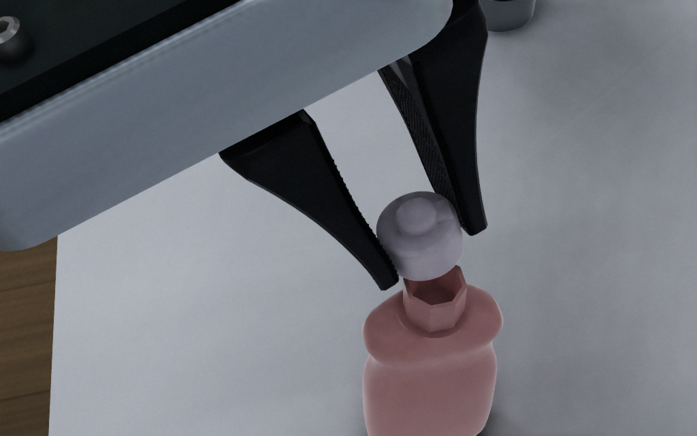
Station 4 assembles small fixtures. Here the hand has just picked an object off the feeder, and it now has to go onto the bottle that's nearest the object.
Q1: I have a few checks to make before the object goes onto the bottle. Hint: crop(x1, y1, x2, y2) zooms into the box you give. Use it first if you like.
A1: crop(380, 200, 540, 360)
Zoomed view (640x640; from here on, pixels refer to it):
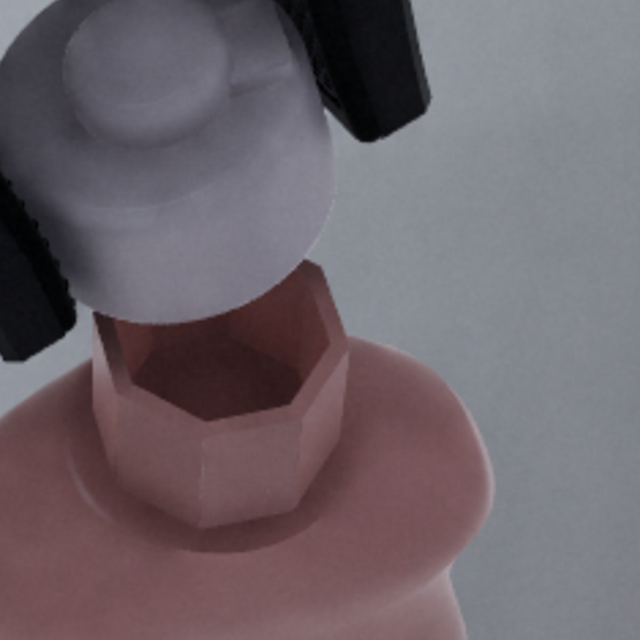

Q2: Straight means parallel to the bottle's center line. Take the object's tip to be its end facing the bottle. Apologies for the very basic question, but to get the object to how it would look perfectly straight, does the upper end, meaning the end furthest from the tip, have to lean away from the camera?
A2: Yes

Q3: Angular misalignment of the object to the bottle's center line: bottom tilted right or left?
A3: Right

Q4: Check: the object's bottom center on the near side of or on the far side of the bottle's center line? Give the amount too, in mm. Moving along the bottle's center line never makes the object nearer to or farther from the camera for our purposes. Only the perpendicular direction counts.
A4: Far side, 9.4 mm

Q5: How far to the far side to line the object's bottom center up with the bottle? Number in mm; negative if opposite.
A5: -9.4
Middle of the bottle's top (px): x=220, y=330
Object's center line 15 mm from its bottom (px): x=140, y=82
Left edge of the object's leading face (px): x=28, y=208
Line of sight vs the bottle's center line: 34.4°
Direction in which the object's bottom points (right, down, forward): [0.29, 0.60, 0.75]
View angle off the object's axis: 37.3°
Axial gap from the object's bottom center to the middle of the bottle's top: 4.9 mm
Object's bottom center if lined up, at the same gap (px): x=222, y=294
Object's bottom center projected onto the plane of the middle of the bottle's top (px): x=180, y=231
